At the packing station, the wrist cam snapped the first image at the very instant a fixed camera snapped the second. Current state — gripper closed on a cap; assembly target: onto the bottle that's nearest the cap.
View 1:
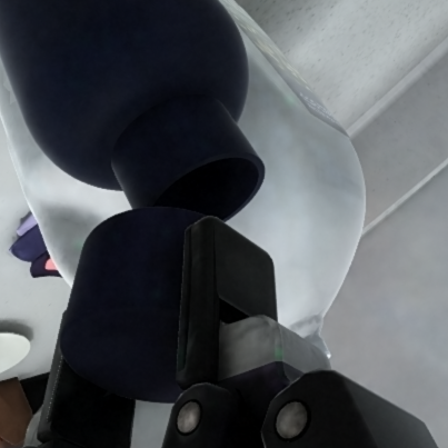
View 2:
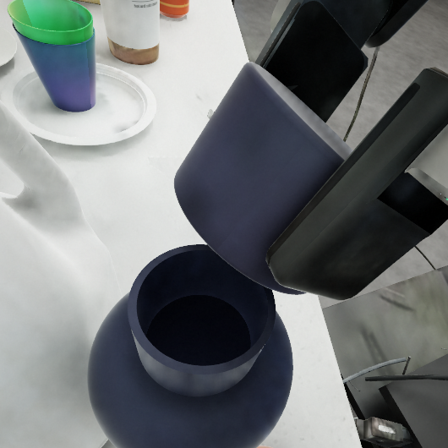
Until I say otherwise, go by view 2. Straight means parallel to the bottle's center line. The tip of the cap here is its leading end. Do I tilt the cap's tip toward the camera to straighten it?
No.

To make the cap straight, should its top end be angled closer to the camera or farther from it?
It should be angled closer to the camera.

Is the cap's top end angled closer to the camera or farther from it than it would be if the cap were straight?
It's angled farther from the camera.

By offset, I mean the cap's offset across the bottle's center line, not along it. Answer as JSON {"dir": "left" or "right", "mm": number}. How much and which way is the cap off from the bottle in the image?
{"dir": "right", "mm": 7.0}

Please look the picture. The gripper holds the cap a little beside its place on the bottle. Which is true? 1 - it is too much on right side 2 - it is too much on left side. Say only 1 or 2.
1

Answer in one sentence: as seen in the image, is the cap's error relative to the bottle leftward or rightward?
Its error is rightward.

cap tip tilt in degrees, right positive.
-24

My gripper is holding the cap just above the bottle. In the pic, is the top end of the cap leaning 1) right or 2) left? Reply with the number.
1

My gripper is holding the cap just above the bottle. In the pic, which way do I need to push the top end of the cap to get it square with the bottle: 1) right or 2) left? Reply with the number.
2

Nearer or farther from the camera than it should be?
farther
